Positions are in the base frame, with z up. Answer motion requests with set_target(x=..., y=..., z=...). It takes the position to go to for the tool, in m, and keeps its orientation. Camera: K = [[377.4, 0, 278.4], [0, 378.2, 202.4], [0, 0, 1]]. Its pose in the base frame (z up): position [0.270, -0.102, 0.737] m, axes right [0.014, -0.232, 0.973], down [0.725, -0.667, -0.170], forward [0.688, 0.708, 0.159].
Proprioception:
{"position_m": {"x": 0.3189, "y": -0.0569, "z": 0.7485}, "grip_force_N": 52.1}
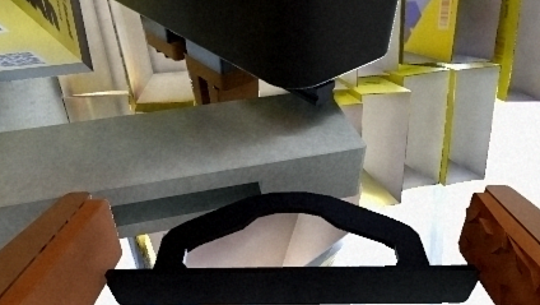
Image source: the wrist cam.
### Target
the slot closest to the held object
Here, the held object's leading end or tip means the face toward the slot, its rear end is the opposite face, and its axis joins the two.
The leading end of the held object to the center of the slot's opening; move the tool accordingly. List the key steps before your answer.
Now at {"x": 0.3189, "y": -0.0569, "z": 0.7485}
Move by {"x": 0.0127, "y": 0.0164, "z": -0.0309}
x: 0.3189 + 0.0127 = 0.3316
y: -0.0569 + 0.0164 = -0.0405
z: 0.7485 - 0.0309 = 0.7176
Answer: set_target(x=0.3316, y=-0.0405, z=0.7176)
